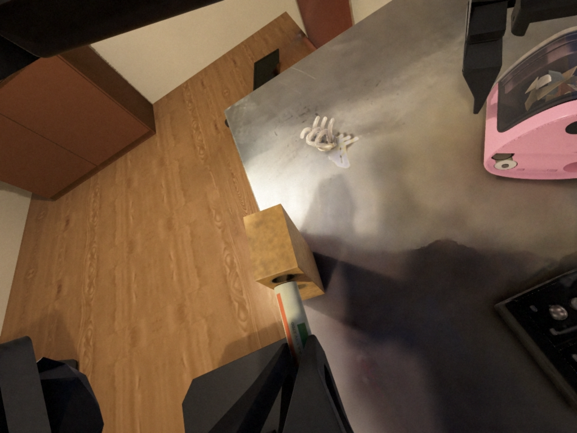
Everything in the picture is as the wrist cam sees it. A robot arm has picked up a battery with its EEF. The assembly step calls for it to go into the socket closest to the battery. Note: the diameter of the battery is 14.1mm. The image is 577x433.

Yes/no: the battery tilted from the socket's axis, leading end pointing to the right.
no

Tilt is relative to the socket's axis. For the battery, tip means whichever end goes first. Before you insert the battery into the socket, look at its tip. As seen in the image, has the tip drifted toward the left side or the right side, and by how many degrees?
The left side, 2 degrees

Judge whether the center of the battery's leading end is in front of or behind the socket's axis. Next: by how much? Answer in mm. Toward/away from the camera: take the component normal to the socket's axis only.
Unclear from this view: probably between 11 mm in front and 0 mm. A closer look or another angle would help.

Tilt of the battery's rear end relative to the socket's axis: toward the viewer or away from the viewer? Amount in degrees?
3° away
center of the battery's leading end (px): (285, 284)
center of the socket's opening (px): (283, 278)
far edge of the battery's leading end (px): (285, 286)
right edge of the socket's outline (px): (295, 275)
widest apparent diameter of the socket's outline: 24 px
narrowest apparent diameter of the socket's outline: 6 px
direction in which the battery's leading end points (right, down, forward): [-0.27, -0.86, 0.43]
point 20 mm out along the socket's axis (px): (291, 311)
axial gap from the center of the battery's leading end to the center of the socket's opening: 4 mm
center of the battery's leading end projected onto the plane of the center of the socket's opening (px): (283, 277)
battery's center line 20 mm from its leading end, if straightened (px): (293, 318)
